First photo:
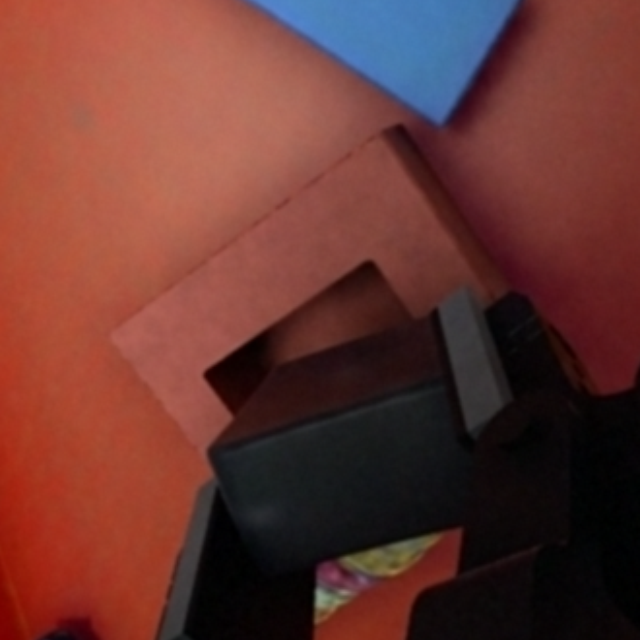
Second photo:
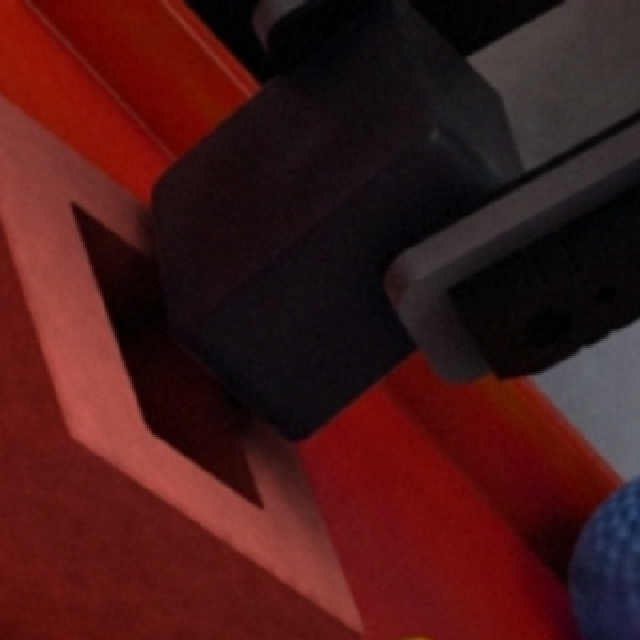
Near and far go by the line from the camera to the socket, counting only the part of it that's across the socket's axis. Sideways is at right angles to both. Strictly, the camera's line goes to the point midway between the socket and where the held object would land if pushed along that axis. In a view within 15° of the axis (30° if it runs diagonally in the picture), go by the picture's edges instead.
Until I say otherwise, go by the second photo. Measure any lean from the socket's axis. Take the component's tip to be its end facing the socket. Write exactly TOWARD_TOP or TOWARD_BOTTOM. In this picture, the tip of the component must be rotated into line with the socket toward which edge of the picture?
TOWARD_TOP
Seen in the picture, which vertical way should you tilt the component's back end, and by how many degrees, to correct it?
Down, 1.7°
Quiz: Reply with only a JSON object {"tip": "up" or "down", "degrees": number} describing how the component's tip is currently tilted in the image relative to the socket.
{"tip": "down", "degrees": 1.7}
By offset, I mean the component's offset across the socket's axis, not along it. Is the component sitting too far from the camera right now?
Yes
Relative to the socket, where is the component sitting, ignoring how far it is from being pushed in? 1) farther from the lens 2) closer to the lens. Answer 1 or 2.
1
